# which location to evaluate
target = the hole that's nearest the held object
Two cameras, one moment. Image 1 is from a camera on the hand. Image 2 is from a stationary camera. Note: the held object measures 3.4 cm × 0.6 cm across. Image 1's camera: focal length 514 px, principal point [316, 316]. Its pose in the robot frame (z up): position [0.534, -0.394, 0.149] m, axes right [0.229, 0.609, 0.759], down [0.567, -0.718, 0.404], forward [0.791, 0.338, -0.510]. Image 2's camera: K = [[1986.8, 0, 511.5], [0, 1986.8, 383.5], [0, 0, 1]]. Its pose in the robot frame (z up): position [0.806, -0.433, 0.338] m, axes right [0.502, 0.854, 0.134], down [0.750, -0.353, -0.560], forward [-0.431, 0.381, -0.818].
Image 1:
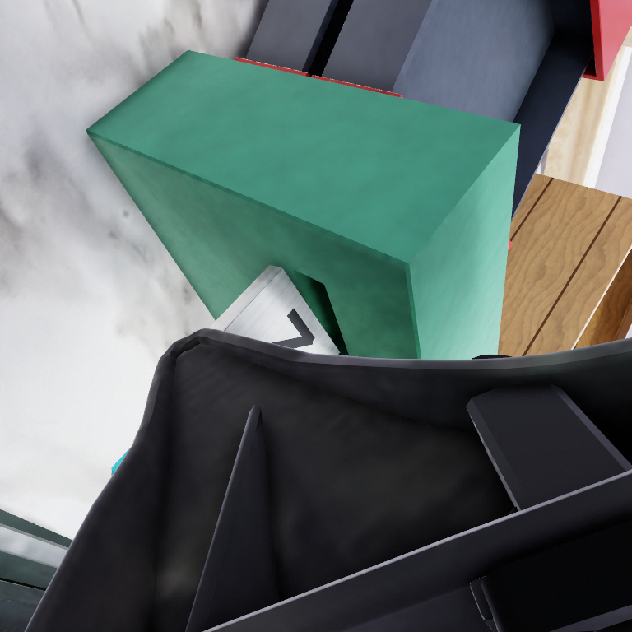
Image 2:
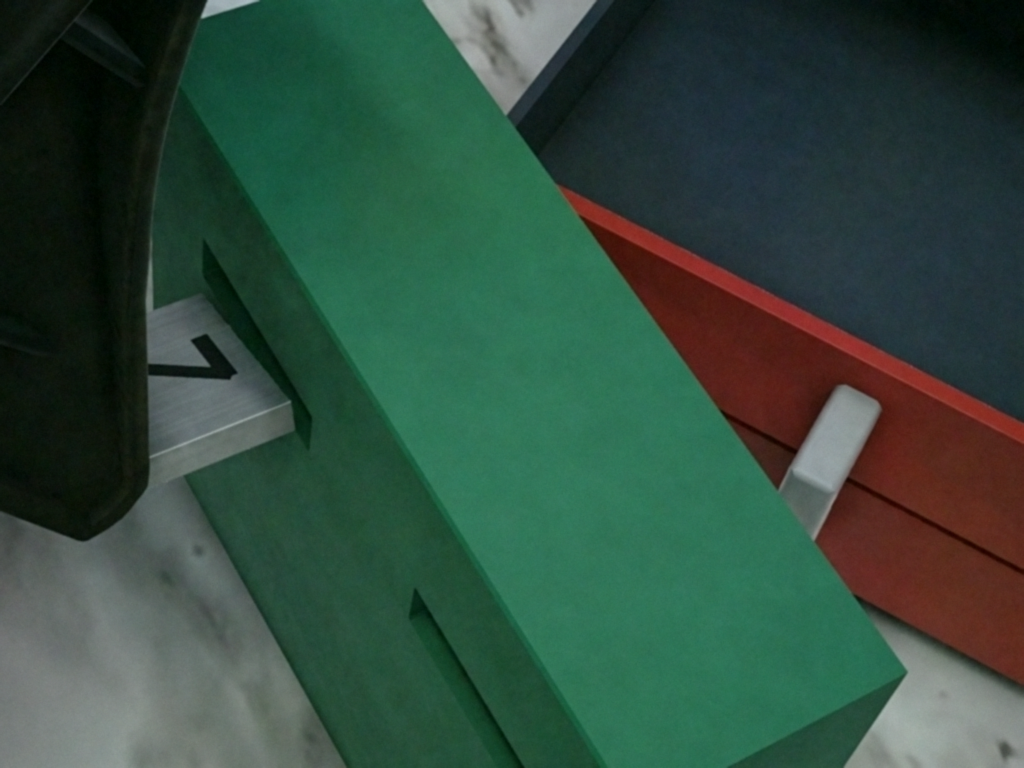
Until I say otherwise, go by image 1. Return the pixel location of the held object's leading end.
[307, 310]
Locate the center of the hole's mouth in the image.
[325, 320]
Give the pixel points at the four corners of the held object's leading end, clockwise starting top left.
[269, 264], [283, 267], [341, 352], [327, 347]
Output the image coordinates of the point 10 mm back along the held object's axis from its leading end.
[284, 336]
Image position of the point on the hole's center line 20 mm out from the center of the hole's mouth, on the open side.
[278, 375]
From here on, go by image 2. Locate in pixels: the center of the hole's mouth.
[255, 343]
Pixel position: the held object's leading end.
[247, 359]
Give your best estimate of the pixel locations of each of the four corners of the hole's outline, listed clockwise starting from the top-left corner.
[202, 236], [312, 417], [309, 453], [202, 274]
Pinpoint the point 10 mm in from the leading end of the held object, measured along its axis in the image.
[190, 381]
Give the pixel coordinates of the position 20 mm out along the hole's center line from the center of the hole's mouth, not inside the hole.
[137, 388]
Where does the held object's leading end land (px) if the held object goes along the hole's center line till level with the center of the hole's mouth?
[250, 357]
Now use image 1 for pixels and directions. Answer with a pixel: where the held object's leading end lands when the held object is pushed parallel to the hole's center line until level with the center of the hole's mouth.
[308, 309]
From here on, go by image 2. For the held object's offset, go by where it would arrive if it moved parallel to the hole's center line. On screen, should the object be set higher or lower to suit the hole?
higher
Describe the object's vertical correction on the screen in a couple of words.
Move it up
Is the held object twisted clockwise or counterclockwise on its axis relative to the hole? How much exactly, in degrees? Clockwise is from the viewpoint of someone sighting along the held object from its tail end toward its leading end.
Counterclockwise, 19 degrees
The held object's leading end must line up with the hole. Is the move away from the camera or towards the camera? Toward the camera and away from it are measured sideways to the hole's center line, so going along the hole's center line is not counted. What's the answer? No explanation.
Towards
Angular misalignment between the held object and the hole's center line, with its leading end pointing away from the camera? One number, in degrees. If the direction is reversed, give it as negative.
-1
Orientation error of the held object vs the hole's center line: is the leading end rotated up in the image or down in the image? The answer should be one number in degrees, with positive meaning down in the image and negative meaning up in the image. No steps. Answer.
0
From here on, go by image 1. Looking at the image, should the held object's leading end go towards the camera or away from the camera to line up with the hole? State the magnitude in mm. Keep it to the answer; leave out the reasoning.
Towards, 2.0 mm
